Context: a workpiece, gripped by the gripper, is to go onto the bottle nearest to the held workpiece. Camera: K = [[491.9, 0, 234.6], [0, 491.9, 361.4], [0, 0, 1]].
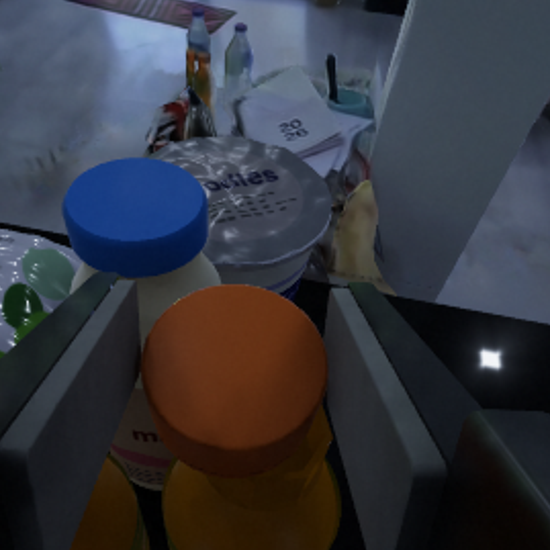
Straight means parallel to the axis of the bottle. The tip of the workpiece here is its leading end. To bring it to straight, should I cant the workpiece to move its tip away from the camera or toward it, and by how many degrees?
Tip toward the camera, 9.9°
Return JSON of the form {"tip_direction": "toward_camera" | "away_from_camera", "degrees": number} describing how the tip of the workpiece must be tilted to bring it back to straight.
{"tip_direction": "toward_camera", "degrees": 9.9}
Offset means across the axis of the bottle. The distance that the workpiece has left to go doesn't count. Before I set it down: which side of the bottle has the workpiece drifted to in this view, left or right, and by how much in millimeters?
Left, 7.8 millimeters
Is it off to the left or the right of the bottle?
left
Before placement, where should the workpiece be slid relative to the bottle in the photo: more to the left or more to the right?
It should be slid more to the right.
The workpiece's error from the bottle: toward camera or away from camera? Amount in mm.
Away from camera, 1.4 mm.
